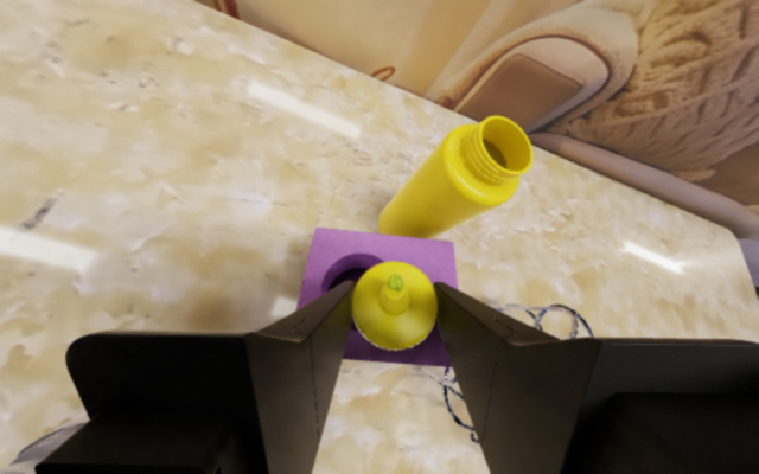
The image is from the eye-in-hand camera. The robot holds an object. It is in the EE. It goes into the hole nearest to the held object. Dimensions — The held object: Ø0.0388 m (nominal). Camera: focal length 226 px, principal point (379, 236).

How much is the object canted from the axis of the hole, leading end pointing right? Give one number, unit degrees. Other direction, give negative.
8
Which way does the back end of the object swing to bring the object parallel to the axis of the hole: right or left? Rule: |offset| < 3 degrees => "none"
right
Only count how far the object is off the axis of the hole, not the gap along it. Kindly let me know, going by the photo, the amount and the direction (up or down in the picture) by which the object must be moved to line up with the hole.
Up, 11.6 mm
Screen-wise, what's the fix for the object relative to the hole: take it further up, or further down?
Take it further up on the screen.
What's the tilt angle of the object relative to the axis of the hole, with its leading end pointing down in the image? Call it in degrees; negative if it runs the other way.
-1
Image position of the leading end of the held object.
(394, 306)
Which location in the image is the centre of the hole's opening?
(360, 288)
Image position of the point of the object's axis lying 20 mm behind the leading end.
(394, 298)
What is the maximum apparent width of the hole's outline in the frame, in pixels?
78
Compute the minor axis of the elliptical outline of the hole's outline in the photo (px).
77
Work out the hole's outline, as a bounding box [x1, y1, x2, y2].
[320, 253, 398, 330]
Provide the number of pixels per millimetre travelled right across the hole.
1.8
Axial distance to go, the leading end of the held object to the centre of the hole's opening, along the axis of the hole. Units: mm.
Hard to tell when looking along the axis: probably 0 to 14 mm. A look from the side would settle it.
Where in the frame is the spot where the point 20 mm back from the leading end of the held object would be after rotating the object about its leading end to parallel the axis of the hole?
(401, 297)
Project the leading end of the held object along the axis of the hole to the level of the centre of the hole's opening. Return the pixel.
(390, 310)
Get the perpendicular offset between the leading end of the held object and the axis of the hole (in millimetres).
20.4
